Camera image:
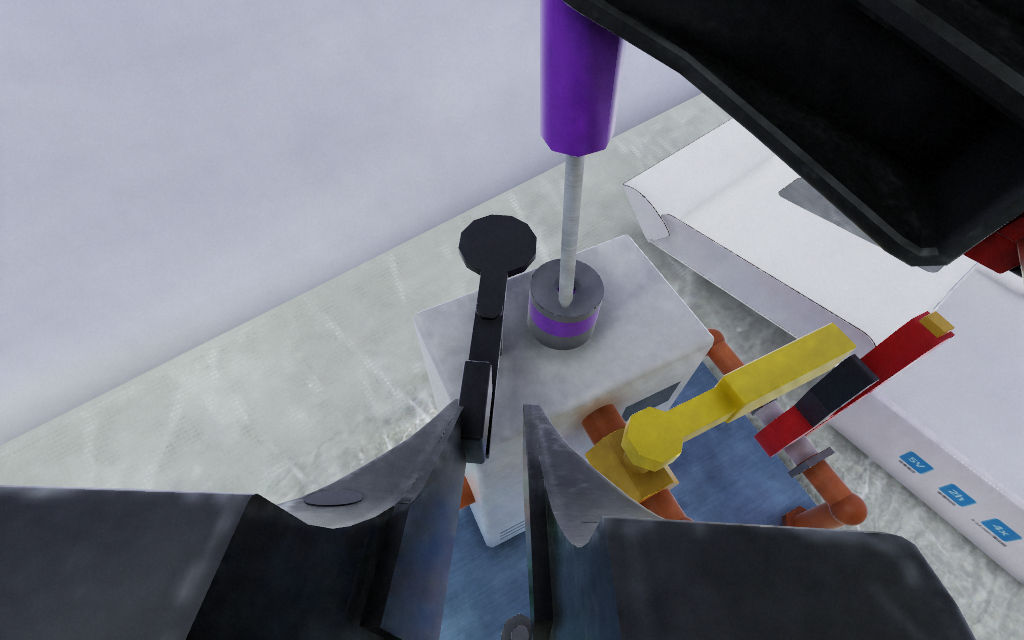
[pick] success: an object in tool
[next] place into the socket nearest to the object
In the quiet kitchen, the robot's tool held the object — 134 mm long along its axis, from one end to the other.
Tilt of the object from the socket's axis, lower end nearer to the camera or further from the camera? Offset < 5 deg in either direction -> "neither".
neither
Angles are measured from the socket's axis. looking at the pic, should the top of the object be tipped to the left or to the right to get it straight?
right
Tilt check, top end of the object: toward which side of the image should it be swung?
Right
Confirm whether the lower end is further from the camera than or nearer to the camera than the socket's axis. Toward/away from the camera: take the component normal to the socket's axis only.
nearer
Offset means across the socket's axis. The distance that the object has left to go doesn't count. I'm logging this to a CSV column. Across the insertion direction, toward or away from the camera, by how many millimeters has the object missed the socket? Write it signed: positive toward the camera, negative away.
9.5
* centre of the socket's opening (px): (567, 286)
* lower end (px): (565, 305)
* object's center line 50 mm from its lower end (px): (572, 198)
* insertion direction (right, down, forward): [-0.02, 0.55, 0.83]
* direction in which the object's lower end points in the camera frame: [0.04, 0.58, 0.81]
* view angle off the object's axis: 37 deg
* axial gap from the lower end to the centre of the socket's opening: 0.9 mm
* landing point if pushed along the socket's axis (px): (564, 306)
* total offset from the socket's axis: 9.5 mm
